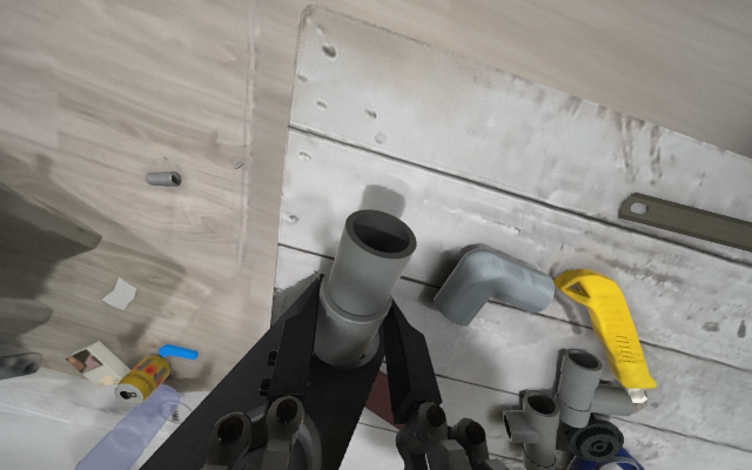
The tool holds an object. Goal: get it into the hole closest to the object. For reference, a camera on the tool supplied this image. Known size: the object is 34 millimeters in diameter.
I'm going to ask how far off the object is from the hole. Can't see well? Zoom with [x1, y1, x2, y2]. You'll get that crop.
[240, 200, 460, 420]
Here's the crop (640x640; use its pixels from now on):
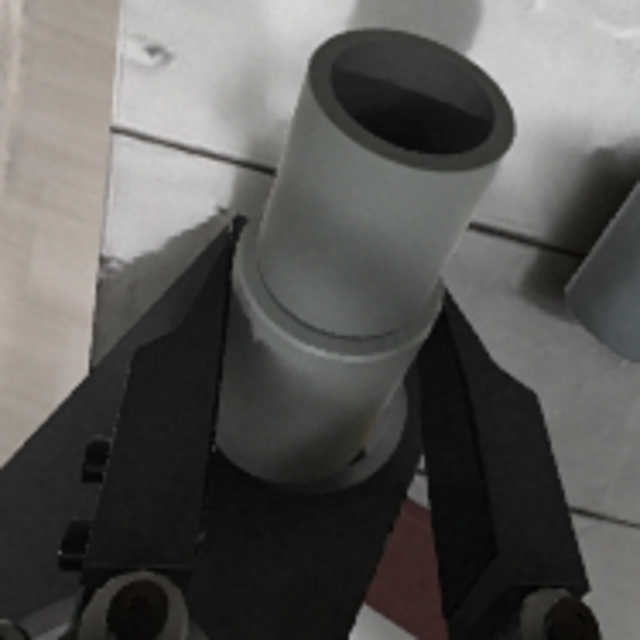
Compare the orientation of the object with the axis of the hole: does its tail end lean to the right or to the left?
Right
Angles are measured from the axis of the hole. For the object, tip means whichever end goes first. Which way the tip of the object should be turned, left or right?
It should be turned to the right.
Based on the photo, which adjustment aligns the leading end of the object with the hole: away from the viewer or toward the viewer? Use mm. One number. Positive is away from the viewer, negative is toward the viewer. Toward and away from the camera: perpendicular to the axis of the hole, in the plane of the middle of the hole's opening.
+6
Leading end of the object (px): (290, 393)
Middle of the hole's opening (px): (308, 389)
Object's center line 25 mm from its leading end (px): (320, 319)
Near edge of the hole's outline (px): (281, 470)
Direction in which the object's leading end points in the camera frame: [-0.30, 0.74, 0.60]
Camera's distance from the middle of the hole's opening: 16.3 cm
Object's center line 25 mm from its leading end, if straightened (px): (316, 313)
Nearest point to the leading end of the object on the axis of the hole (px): (313, 374)
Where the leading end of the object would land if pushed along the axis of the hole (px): (285, 408)
